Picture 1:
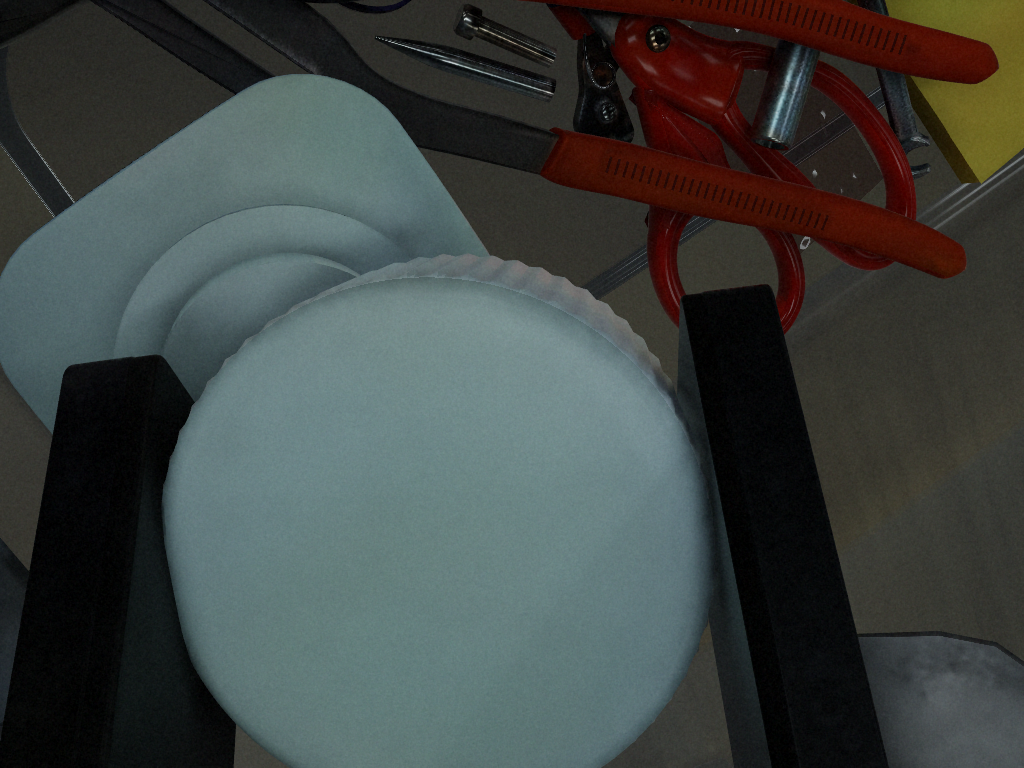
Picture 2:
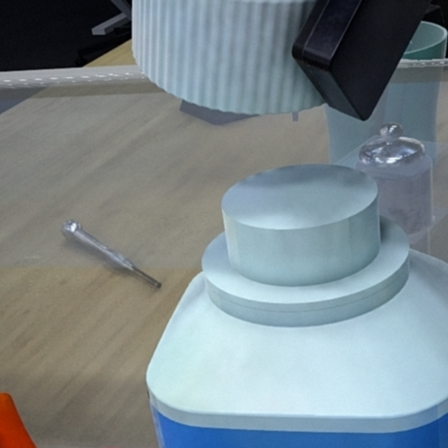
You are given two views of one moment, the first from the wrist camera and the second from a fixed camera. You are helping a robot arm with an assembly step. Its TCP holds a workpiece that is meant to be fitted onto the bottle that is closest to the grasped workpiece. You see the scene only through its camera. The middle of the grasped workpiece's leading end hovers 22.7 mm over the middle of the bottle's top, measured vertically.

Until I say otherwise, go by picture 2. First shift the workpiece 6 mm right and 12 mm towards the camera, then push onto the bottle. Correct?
Not yet. Tilt the workpiece's tail end 11.0° left and 14.2° away from the camera, pivoting on its leading end. Then make that move, and push it straight on.
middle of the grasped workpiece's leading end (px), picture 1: (463, 484)
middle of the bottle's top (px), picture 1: (295, 395)
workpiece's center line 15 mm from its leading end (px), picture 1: (440, 537)
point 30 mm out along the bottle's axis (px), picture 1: (313, 474)
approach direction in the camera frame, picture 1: [-0.24, -0.20, 0.95]
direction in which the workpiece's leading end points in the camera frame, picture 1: [0.07, -0.17, 0.98]
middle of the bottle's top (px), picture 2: (298, 194)
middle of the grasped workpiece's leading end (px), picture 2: (247, 53)
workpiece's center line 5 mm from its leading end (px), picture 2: (249, 27)
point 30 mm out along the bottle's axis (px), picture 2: (282, 23)
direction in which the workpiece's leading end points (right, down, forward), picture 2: [-0.08, 0.71, 0.70]
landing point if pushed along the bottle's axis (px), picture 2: (261, 172)
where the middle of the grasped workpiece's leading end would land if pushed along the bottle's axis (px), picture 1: (422, 425)
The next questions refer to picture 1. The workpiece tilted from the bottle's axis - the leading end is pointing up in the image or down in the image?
down
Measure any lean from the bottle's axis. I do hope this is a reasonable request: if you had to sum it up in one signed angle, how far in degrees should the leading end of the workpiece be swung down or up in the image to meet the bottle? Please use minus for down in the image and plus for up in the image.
+1.8°
